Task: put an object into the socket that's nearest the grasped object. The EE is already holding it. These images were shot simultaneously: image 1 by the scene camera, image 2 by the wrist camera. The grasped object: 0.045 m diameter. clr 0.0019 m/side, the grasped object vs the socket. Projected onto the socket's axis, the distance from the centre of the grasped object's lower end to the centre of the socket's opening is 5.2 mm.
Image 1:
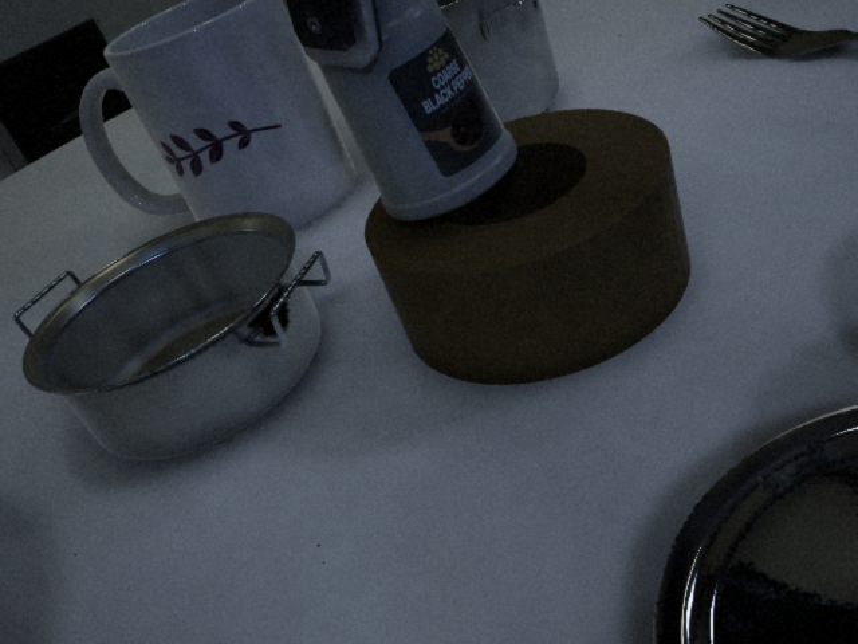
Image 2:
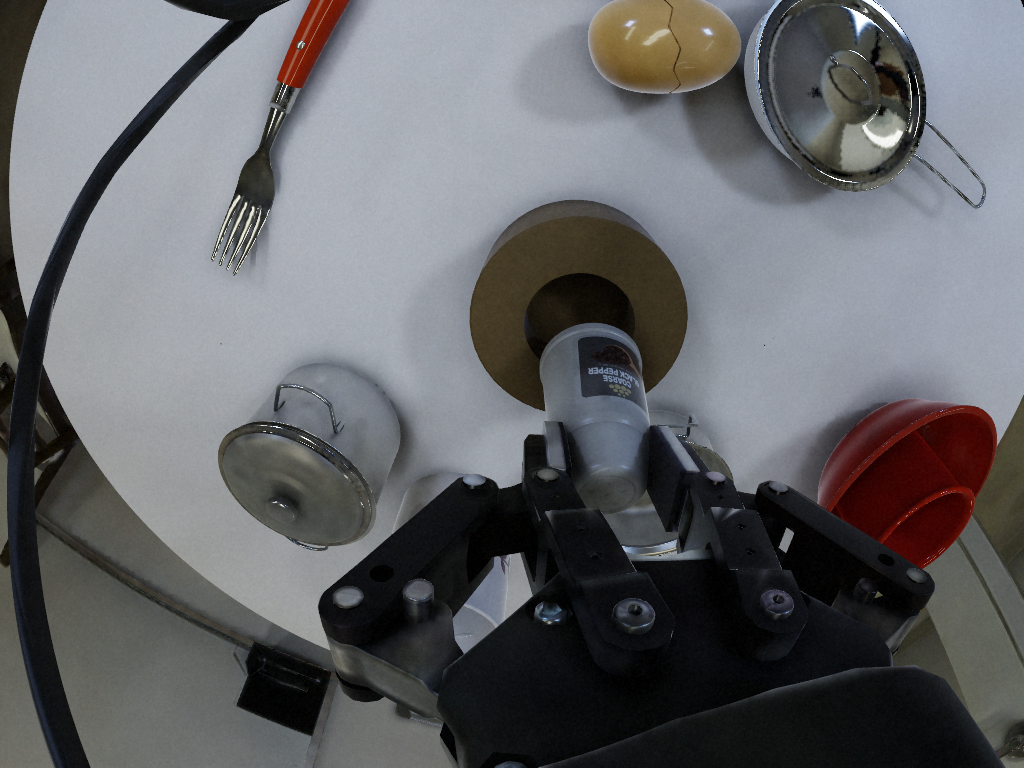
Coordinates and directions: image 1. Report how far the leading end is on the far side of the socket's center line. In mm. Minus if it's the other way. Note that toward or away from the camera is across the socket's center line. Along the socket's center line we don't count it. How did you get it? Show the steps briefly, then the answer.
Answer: Image 1: leading end at x=452, y=180, socket at x=509, y=181
Image 2: leading end at x=590, y=364, socket at x=579, y=326
Let g be the gap along the axis, d the offset away from image 1's camera, and s the offset to the right in image 1
s ≈ -16.6 mm
In image 1 it looks 6.0 mm out along the axis: 0.9 g + 0.43 d + 0.02 s = 6.0
In image 2 it looks 2.5 mm across the axis (right is positive): -0.93 d - 0.36 s = 2.5
Solving: g = 5.2 mm, d = 3.7 mm
Answer: +3.7

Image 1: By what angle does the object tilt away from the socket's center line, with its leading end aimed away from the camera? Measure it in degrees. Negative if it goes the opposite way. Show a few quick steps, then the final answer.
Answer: If it were straight, the object would be seen about 66° from end-on
It's seen about 68° from end-on
Its rear end leans 68 - 66 = 2° away from the camera, so its leading end points towards the camera
Answer: -2

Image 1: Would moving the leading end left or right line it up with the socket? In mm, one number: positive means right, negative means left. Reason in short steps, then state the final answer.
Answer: Leading end at x=452, y=180, socket at x=509, y=181
Gap along the axis ≈ 5.2 mm
Pushed straight in, it lands at x=457, y=194
Its miss has a component of 53.4 px left
Scale that way ≈ 3.21 px/mm
Offset = 53.4 / 3.21 = 16.6 mm
Answer: +16.6

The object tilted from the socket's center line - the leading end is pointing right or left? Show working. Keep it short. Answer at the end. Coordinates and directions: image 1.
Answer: Leading end at x=452, y=180
30 mm back along its center line: x=409, y=95
If it were straight, that would be at x=420, y=91
The difference has a component of 11.8 px left
At about 3.41 px/mm, that's 11.8 / 3.41 = 3.5 mm
Its rear end leans asin(3.5 / 30) = 7° that way, so its leading end points right
Answer: Right

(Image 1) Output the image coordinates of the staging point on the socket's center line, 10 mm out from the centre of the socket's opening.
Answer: x=500, y=153

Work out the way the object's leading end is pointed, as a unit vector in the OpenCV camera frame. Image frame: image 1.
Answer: [0.43, 0.75, 0.49]

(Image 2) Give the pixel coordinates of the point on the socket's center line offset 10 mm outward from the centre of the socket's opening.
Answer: x=581, y=336

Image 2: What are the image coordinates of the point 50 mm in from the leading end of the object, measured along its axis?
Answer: x=601, y=447

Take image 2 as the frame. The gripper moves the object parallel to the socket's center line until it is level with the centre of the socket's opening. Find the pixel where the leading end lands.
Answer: x=589, y=359

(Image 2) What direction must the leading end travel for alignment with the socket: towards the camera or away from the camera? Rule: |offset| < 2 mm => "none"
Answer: Towards

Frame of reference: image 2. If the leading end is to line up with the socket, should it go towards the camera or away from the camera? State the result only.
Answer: Towards
